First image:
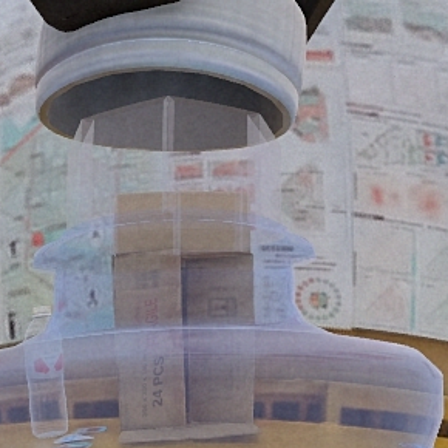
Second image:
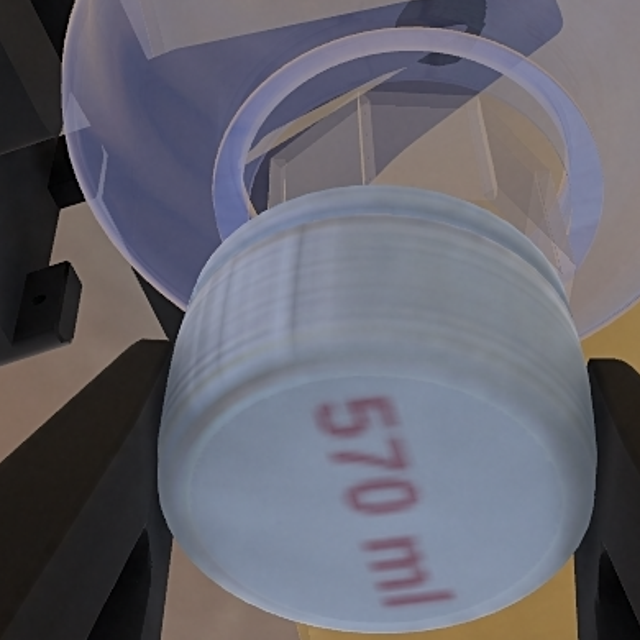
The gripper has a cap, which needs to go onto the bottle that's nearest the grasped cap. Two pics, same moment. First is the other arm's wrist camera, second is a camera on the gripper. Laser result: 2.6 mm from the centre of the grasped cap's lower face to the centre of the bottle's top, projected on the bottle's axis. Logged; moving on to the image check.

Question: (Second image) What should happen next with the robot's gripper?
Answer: Tilt the cap's tail end 4° right and 5° to the near side, pivoting on its leading end. Move the cap 3.3 mm right. Then push it straight on.
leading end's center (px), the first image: [164, 117]
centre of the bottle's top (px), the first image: [173, 142]
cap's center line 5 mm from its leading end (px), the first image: [167, 87]
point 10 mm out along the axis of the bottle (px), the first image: [174, 86]
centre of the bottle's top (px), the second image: [417, 311]
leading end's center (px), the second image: [379, 331]
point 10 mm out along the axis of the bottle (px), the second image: [425, 389]
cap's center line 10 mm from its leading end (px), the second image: [377, 421]
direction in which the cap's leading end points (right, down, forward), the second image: [0.04, -0.58, 0.82]
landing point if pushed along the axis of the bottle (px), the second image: [377, 312]
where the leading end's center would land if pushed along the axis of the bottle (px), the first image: [164, 133]
